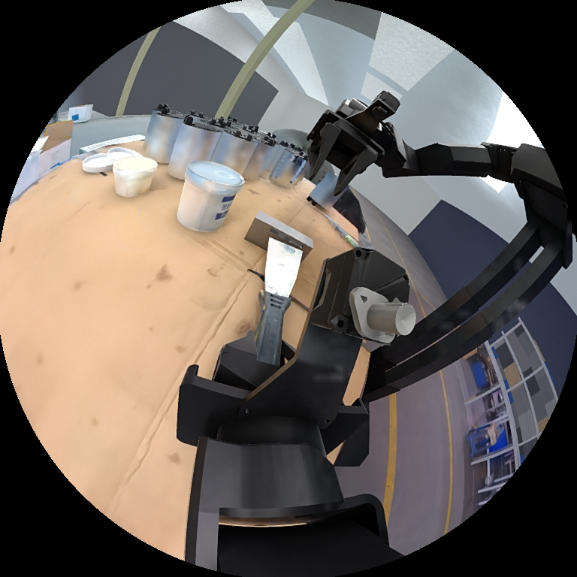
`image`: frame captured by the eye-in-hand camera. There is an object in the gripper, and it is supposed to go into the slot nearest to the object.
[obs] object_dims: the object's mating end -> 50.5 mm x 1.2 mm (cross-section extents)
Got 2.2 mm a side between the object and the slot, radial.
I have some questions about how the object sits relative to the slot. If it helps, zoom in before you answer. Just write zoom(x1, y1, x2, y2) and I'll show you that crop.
zoom(170, 170, 360, 360)
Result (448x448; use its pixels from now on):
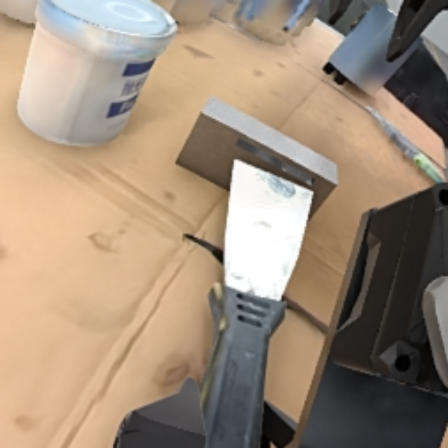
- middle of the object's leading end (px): (274, 175)
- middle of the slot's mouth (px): (276, 162)
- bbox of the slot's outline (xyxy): [234, 137, 315, 185]
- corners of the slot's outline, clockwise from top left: (239, 137), (315, 179), (311, 185), (234, 144)
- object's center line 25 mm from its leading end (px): (269, 201)
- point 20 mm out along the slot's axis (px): (273, 178)
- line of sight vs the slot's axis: 29 degrees
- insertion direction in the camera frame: [0.08, -0.68, 0.73]
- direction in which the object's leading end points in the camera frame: [0.11, -0.74, 0.67]
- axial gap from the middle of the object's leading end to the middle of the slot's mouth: 18 mm
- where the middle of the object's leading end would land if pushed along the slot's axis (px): (276, 161)
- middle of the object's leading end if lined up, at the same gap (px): (273, 176)
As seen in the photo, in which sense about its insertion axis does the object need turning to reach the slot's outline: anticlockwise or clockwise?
clockwise
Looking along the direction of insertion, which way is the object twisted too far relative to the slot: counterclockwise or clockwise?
counterclockwise
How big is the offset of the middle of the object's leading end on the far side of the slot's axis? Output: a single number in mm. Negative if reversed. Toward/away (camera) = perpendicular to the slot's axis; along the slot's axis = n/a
-1
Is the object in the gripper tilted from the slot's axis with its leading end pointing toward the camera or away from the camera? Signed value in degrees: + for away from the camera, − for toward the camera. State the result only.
-5
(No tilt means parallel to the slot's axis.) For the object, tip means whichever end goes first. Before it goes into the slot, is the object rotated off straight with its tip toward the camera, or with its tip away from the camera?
It's rotated with its tip toward the camera.
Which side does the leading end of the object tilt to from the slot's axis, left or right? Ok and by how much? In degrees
1 degree right
